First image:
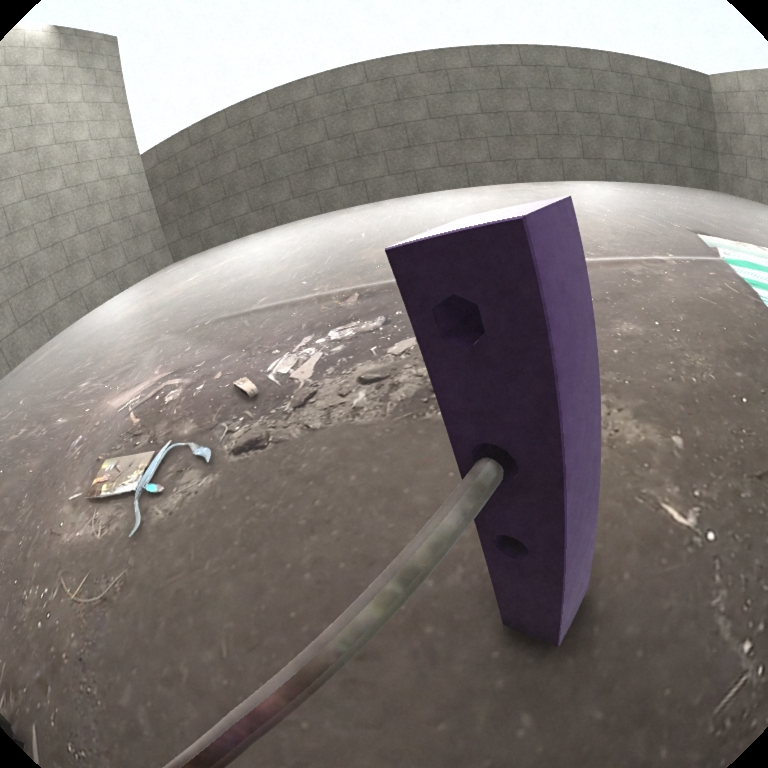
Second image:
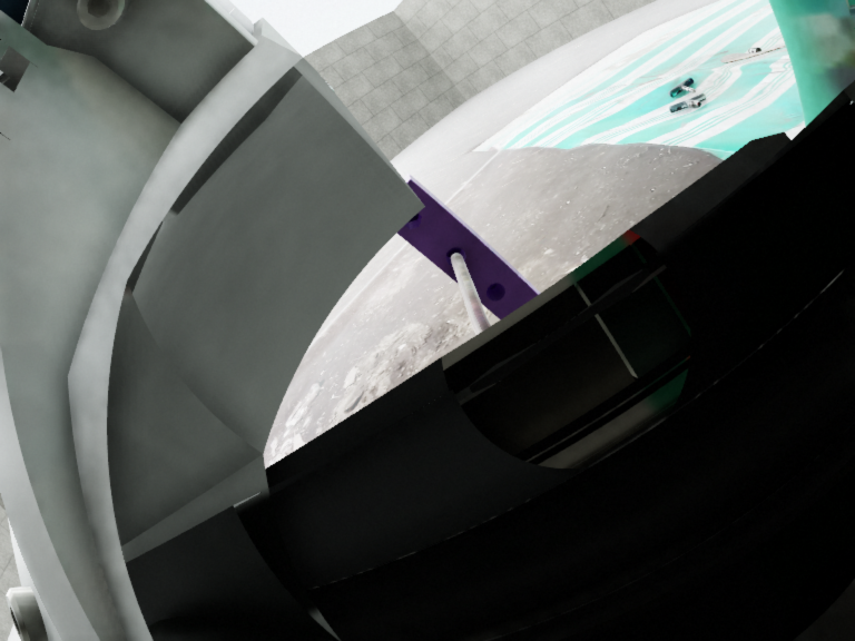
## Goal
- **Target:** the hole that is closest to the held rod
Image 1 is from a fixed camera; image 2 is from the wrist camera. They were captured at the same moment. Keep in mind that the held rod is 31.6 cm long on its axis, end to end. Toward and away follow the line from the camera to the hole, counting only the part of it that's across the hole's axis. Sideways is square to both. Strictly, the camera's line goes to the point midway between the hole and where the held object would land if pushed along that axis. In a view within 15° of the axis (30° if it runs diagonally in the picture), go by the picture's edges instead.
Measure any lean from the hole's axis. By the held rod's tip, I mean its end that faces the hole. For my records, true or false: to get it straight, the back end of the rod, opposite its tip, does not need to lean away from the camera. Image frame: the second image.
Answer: True
